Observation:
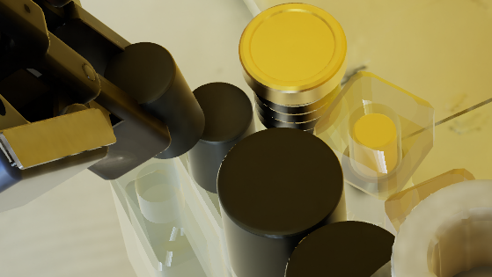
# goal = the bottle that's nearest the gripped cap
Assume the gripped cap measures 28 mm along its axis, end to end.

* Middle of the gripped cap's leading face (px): (169, 127)
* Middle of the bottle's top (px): (157, 182)
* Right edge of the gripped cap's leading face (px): (204, 116)
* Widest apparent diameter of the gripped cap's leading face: 73 px
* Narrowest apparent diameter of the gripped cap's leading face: 59 px
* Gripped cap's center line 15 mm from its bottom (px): (152, 98)
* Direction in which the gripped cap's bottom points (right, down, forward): [0.29, 0.50, 0.82]
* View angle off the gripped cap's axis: 35 deg
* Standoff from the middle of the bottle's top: 20 mm
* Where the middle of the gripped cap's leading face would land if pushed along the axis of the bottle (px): (177, 166)
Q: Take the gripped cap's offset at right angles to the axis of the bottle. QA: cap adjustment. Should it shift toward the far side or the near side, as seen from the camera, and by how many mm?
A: Near side, 4 mm
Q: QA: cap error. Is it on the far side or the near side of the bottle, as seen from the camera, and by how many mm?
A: Far side, 4 mm
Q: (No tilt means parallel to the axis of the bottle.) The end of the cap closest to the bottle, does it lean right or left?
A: It leans right.
